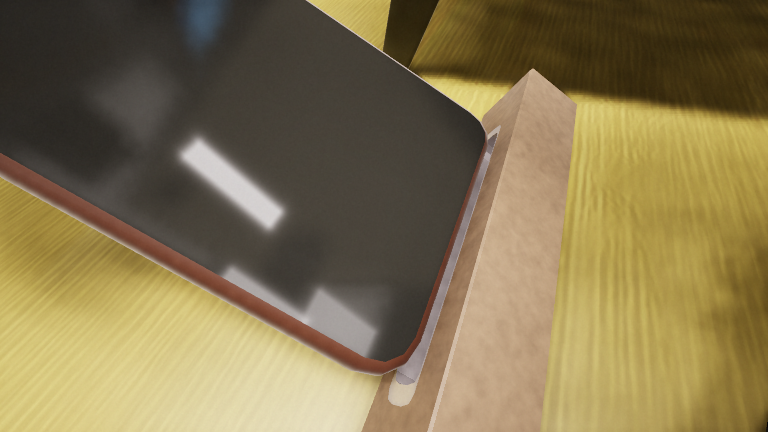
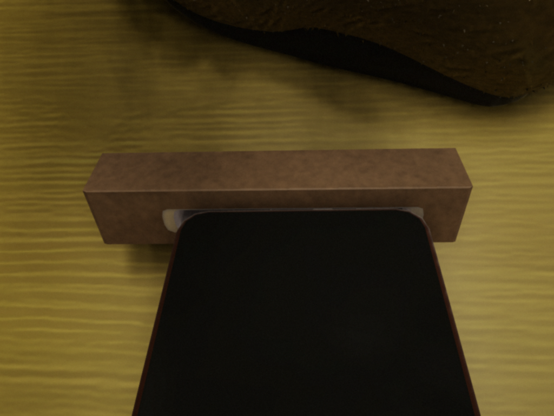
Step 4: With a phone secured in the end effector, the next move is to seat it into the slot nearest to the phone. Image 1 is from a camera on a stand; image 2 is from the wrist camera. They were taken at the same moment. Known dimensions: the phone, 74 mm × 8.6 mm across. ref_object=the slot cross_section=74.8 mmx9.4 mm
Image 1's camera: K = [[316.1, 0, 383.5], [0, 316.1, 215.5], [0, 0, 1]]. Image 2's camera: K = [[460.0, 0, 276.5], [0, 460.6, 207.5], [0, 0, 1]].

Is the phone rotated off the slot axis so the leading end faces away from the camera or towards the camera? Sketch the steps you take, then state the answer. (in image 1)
If it were straight, the phone would be seen about 69° from end-on
It's seen about 72° from end-on
Its rear end leans 72 - 69 = 3° away from the camera, so its leading end points towards the camera
Answer: towards
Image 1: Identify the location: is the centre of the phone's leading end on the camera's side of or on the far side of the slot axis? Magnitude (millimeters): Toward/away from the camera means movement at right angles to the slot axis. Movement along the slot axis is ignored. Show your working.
Image 1: leading end at (455, 230), slot at (456, 230)
Image 2: leading end at (301, 216), slot at (291, 220)
Let g be the gap along the axis, d the offset away from image 1's camera, and s the offset downward in image 1
s ≈ 0.0 mm
In image 1 it looks 0.4 mm out along the axis: 0.93 g + 0.36 d = 0.4
In image 2 it looks 3.0 mm across the axis (right is positive): -0.6 d + 0.8 s = 3.0
Solving: g = 2.4 mm, d = -5.0 mm
Answer: camera's side, 5.0 mm
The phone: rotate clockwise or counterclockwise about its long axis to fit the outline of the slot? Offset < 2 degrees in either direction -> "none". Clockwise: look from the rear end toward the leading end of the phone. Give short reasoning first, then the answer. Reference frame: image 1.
Across its leading end, its midline runs from (405, 370) to (485, 144)
Matched to the slot, that would run from (404, 370) to (485, 143)
So it's rolled about 1° counterclockwise
Answer: none
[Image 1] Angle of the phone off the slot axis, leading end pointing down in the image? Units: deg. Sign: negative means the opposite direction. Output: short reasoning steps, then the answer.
Leading end at (455, 230)
50 mm back along its center line: (267, 111)
If it were straight, that would be at (267, 102)
The difference has a component of 7.5 px down in the image
At about 4.68 px/mm, that's 7.5 / 4.68 = 1.6 mm
Its rear end leans asin(1.6 / 50) = 2° that way, so its leading end points up in the image
Answer: -2
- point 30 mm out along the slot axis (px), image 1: (356, 162)
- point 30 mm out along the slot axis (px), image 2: (290, 297)
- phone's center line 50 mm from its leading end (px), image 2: (302, 372)
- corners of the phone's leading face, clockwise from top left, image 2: (193, 208), (411, 205), (407, 223), (197, 225)
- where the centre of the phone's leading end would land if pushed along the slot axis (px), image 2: (301, 211)
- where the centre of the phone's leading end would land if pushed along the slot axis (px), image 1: (462, 235)
